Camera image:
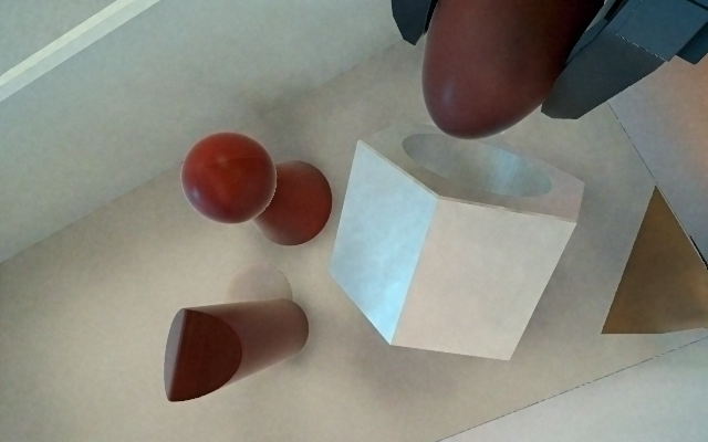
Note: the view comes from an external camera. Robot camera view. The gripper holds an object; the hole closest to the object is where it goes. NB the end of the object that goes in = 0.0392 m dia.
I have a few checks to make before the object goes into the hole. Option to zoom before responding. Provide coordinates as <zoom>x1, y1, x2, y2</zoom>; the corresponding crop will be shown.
<zoom>190, 0, 610, 420</zoom>
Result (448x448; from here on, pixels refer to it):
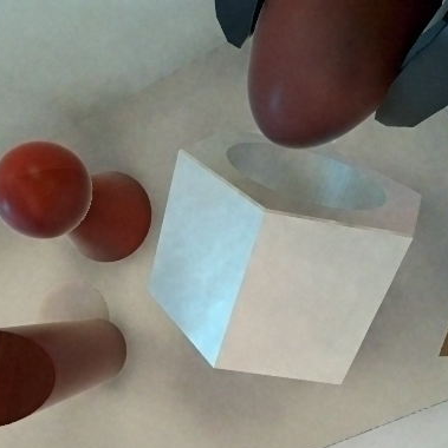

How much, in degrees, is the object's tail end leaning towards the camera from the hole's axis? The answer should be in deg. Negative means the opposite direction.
-16.0

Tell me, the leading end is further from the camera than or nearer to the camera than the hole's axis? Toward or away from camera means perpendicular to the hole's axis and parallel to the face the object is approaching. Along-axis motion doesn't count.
Nearer

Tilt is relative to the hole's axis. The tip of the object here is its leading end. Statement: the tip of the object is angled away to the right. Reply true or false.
false

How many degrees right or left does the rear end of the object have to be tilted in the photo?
11.3° left.
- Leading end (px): [275, 144]
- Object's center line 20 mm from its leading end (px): [315, 72]
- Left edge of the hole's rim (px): [227, 149]
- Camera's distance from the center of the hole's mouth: 14.5 cm
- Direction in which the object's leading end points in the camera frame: [-0.45, 0.86, 0.23]
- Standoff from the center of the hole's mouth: 6.9 mm
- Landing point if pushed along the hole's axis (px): [267, 168]
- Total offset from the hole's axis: 11.7 mm
